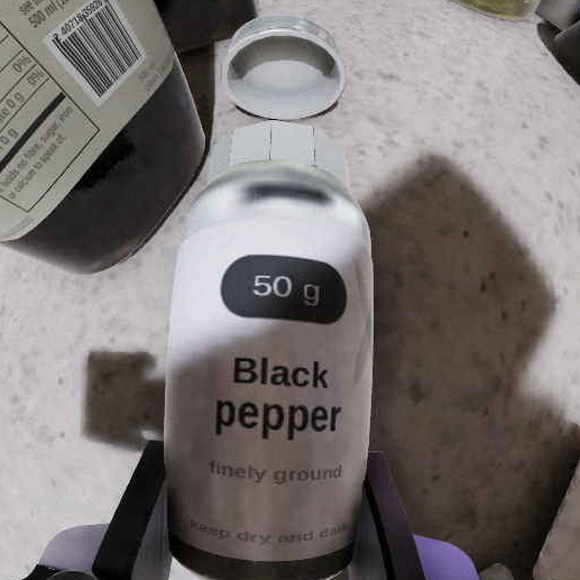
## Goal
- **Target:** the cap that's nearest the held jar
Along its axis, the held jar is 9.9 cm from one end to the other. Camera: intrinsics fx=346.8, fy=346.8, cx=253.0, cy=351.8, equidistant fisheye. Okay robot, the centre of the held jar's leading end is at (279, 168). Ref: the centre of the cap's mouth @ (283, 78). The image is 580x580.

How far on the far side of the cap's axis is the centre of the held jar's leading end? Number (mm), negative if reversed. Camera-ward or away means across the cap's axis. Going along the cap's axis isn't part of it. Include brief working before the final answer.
Leading end at (279, 168), cap at (283, 78)
Gap along the axis ≈ 44.2 mm
Pushed straight in, it lands at (277, 74)
Its miss has a component of 4.7 px nearer to the camera
Scale that way ≈ 2.16 px/mm
Offset = 4.7 / 2.16 = 2.2 mm
Answer: -2.2

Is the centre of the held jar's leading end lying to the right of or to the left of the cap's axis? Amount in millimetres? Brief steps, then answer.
Leading end at (279, 168), cap at (283, 78)
Gap along the axis ≈ 44.2 mm
Pushed straight in, it lands at (277, 74)
Its miss has a component of 5.7 px to the left
Scale that way ≈ 2.98 px/mm
Offset = 5.7 / 2.98 = 1.9 mm
Answer: left, 1.9 mm

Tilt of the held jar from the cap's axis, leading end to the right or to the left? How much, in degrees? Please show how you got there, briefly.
Leading end at (279, 168)
50 mm back along its center line: (271, 355)
If it were straight, that would be at (277, 355)
The difference has a component of 5.8 px to the left
At about 4.56 px/mm, that's 5.8 / 4.56 = 1.3 mm
Its rear end leans asin(1.3 / 50) = 1° that way, so its leading end points to the right
Answer: right, 1°
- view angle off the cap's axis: 37°
